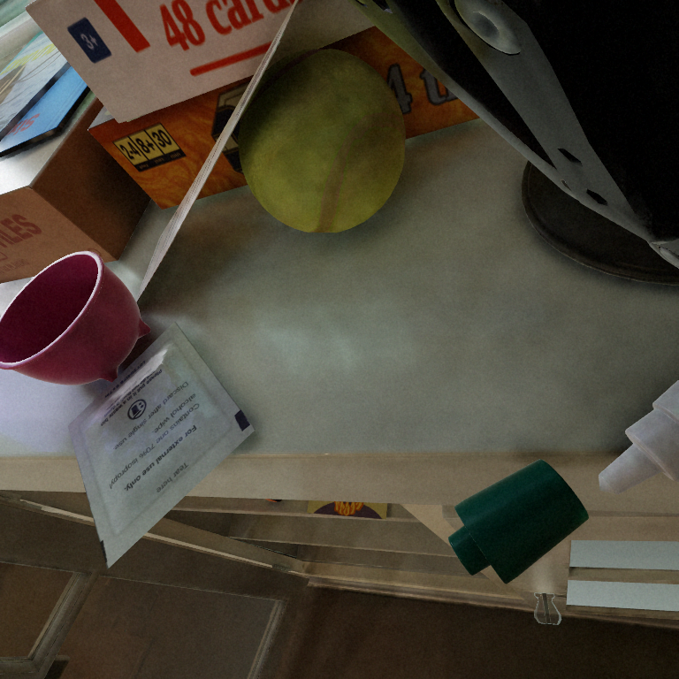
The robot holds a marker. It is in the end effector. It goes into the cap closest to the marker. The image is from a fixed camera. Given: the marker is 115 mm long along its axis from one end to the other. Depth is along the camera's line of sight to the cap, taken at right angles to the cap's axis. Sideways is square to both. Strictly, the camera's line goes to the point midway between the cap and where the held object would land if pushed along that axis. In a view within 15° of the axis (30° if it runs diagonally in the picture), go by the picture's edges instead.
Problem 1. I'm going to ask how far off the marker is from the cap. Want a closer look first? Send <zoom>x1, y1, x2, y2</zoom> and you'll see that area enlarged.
<zoom>500, 420, 660, 580</zoom>
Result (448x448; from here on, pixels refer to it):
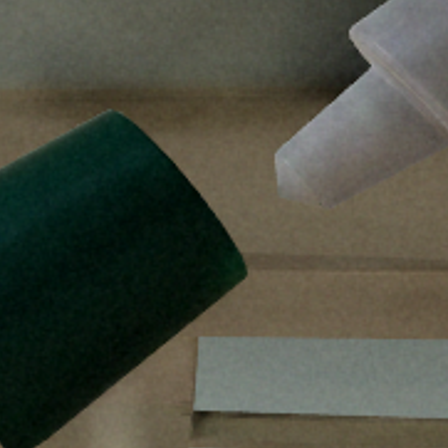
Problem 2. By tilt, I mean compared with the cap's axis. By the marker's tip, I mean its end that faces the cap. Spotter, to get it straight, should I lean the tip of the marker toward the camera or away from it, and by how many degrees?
Toward the camera, 13°
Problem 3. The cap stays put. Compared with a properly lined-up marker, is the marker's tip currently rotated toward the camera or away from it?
The tip is rotated 13° away from the camera.
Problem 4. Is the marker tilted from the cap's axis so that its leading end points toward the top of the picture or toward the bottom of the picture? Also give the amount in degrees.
1° down
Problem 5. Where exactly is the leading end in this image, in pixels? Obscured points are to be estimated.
(278, 196)
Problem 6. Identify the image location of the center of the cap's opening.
(176, 189)
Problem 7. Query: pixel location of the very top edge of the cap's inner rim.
(118, 118)
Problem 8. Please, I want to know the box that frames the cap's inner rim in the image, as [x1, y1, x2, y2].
[118, 117, 239, 264]
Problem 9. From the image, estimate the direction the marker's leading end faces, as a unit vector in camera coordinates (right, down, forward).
[-0.72, 0.66, 0.22]
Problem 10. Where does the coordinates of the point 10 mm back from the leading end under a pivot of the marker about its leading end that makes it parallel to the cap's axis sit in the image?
(389, 123)
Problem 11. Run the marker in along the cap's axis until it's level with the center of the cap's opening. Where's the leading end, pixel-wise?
(221, 234)
